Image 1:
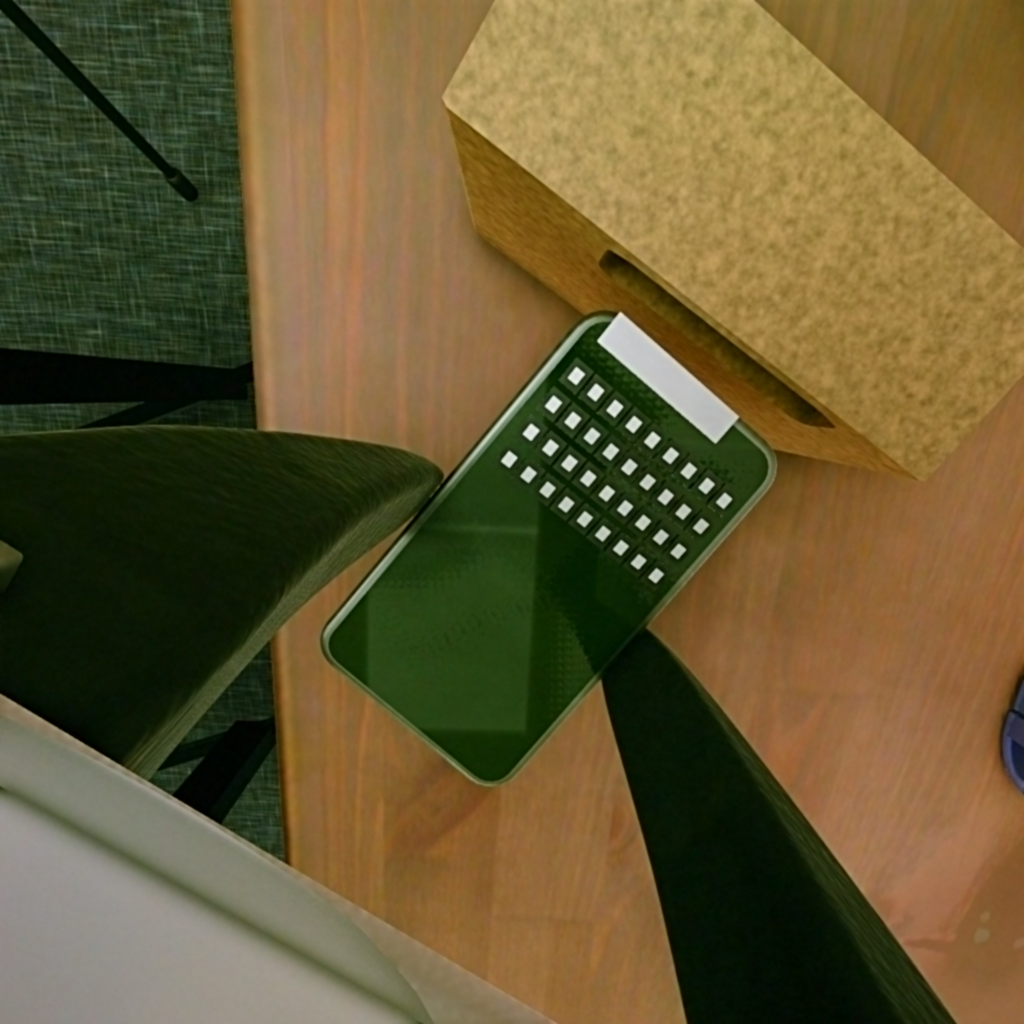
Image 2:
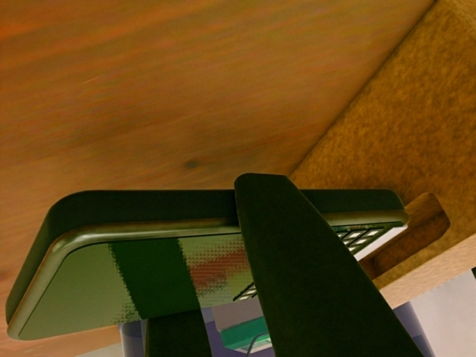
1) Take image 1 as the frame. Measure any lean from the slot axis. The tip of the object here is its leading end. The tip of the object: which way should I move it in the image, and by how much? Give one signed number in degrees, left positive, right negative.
2°

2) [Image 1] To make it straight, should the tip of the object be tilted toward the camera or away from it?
The tip should be tilted 3° toward the camera.

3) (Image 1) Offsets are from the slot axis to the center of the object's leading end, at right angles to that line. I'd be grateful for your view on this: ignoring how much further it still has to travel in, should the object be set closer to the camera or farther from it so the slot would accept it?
closer

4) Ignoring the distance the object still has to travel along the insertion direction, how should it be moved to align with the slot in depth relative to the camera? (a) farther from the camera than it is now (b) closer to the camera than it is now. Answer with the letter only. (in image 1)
b
